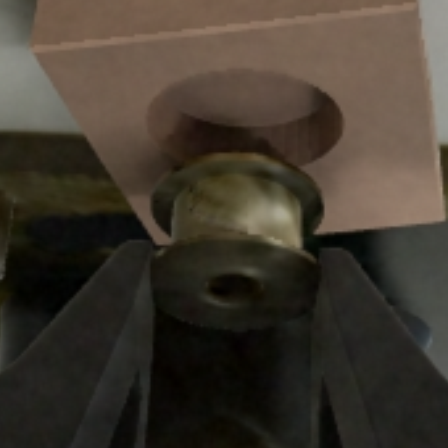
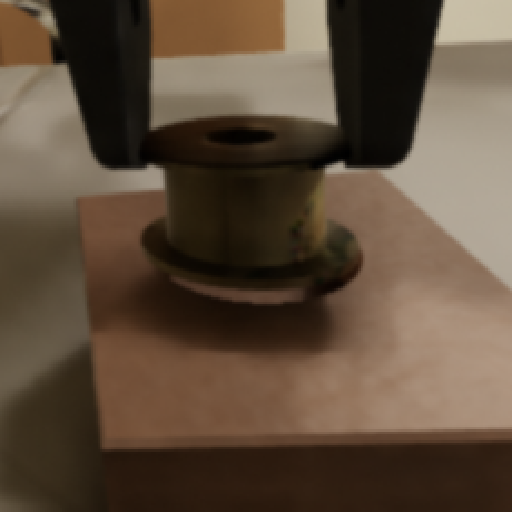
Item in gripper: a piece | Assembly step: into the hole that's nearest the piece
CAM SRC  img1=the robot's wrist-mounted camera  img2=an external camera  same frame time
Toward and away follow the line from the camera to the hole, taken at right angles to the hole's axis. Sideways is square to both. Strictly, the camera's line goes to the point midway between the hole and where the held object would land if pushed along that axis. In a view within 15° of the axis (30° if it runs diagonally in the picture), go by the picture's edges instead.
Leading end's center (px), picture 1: (237, 204)
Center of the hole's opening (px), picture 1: (244, 126)
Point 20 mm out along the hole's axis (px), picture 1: (239, 288)
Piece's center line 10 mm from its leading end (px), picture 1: (234, 277)
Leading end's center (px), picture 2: (244, 246)
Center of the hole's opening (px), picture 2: (249, 247)
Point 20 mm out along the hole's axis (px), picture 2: (243, 83)
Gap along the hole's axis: 5.3 mm
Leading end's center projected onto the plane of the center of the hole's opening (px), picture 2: (246, 291)
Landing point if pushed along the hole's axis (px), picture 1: (238, 166)
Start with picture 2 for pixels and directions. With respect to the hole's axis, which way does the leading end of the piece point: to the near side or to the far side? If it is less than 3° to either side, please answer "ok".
Near side
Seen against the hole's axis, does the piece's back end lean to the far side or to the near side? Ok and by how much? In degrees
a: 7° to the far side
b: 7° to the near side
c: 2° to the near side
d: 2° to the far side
a
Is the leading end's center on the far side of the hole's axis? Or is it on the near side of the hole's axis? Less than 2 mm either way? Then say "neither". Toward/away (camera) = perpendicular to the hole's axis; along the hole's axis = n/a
Near side
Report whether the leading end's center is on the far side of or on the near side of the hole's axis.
Near side
